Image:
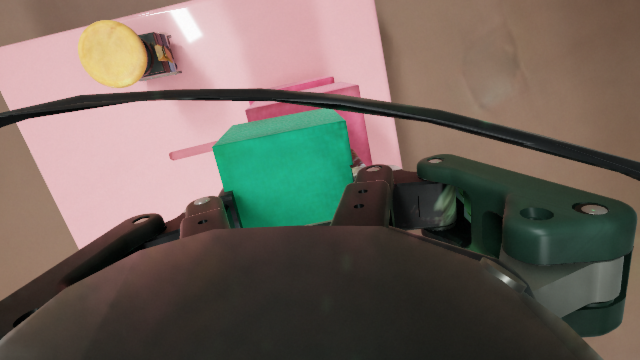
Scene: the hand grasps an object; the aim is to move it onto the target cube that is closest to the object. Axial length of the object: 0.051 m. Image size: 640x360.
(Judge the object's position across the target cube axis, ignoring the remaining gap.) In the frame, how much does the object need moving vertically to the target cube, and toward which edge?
2.2 mm, toward the top edge

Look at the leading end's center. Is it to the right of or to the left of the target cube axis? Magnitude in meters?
Left, 0.0124 m

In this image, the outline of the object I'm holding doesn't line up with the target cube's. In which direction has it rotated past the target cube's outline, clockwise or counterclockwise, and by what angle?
Clockwise, 2°.

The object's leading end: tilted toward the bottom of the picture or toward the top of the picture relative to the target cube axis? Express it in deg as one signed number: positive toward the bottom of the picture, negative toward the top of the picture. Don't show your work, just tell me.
0
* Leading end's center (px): (291, 162)
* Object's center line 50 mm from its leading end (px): (293, 196)
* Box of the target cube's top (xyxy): [244, 84, 377, 217]
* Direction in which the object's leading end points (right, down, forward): [-0.09, -0.29, 0.95]
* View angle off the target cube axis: 13°

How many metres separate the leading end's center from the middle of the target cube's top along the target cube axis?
Hard to tell from nearly end-on: probably 0.0070 to 0.0280 m. A look from the side would help.
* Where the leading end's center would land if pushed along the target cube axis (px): (291, 158)
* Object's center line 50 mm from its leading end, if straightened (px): (291, 195)
